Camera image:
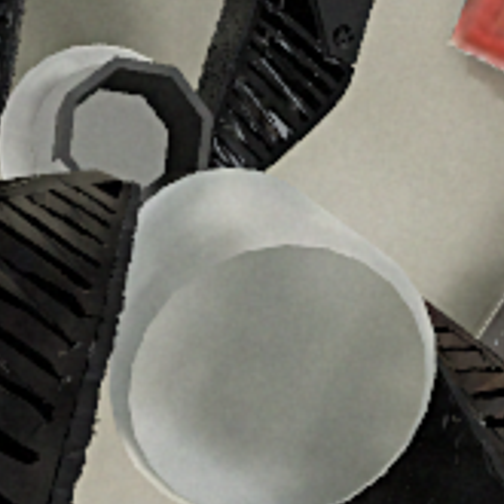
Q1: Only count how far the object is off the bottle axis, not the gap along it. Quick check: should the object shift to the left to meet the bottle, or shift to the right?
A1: It should shift to the left.
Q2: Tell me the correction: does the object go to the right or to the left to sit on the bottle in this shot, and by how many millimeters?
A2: To the left, 7.3 millimeters
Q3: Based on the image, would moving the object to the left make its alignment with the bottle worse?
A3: No
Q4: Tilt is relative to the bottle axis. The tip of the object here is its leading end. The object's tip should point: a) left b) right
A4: a
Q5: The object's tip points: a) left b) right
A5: b
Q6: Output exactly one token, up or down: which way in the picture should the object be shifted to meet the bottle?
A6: up
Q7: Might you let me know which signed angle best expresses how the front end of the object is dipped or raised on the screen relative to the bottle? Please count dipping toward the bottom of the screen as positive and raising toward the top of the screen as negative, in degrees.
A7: -10°
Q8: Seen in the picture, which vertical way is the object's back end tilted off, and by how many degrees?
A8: Down, 10°
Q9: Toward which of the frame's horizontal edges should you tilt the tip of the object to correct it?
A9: Toward the bottom edge
